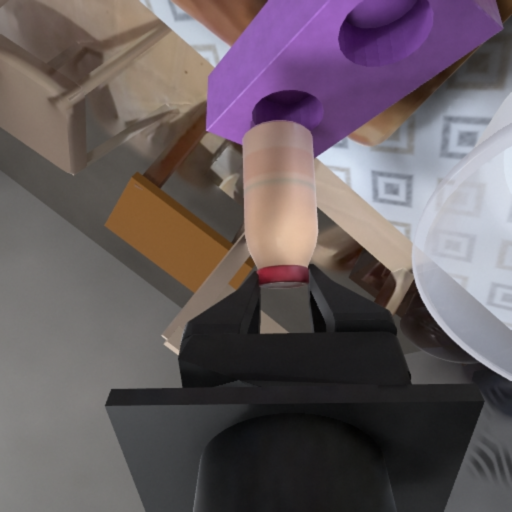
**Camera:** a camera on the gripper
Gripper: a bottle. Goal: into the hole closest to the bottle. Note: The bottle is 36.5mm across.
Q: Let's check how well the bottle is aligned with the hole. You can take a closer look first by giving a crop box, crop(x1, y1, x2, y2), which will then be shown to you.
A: crop(110, 0, 390, 280)
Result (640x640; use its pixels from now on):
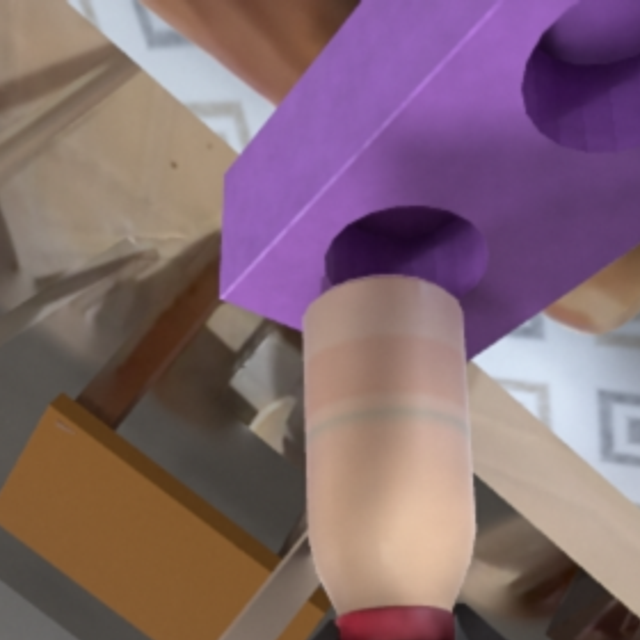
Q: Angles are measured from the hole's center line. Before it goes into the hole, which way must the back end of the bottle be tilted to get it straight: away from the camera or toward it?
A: The back end must be tilted 8° toward the camera.
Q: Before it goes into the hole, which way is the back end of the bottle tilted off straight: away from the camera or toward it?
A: The back end is tilted 8° away from the camera.
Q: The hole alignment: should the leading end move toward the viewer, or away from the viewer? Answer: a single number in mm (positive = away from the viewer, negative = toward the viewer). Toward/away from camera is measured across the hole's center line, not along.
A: -5
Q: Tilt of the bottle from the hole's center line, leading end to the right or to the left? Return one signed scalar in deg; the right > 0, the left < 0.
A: -1
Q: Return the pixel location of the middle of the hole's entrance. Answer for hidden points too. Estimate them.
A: (406, 263)
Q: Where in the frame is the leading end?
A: (381, 310)
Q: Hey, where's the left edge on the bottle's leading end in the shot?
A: (306, 315)
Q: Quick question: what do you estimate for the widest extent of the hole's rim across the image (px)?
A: 163 px
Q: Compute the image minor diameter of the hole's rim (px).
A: 106 px
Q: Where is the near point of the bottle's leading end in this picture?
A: (379, 271)
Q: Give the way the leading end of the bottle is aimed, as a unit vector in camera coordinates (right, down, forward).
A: [-0.03, -0.98, 0.21]
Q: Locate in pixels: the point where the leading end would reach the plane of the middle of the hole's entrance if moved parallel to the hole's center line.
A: (380, 280)
